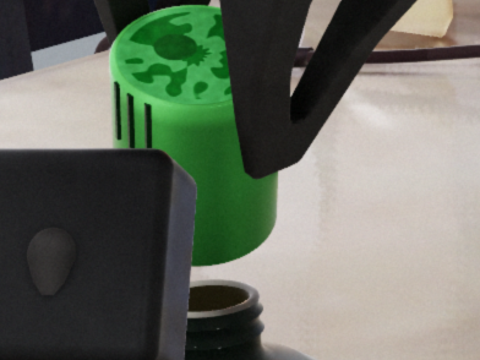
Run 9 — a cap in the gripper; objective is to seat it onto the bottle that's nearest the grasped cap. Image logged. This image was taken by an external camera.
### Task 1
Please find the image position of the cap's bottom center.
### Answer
[196, 212]

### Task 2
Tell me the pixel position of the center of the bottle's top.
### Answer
[204, 295]

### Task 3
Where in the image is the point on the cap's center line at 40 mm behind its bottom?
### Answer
[195, 73]

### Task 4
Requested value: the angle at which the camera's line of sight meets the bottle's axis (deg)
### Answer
72°

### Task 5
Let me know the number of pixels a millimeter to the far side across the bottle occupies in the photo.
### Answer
1.4

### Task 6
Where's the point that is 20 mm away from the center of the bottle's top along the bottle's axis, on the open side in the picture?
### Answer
[198, 212]

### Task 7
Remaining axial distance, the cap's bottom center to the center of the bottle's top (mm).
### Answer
20.1 mm

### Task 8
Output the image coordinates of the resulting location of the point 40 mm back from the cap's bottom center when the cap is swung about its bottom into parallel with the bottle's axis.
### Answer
[182, 39]

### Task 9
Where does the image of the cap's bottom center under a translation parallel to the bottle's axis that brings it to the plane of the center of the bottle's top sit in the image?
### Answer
[202, 296]

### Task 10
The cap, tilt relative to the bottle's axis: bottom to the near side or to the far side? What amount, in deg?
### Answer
far side, 26°

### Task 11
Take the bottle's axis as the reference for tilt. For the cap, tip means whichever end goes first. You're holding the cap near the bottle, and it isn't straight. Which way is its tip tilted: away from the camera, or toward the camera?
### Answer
away

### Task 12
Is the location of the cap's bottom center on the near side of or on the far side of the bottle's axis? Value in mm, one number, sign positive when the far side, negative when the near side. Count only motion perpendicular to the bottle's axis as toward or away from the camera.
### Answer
-0.7
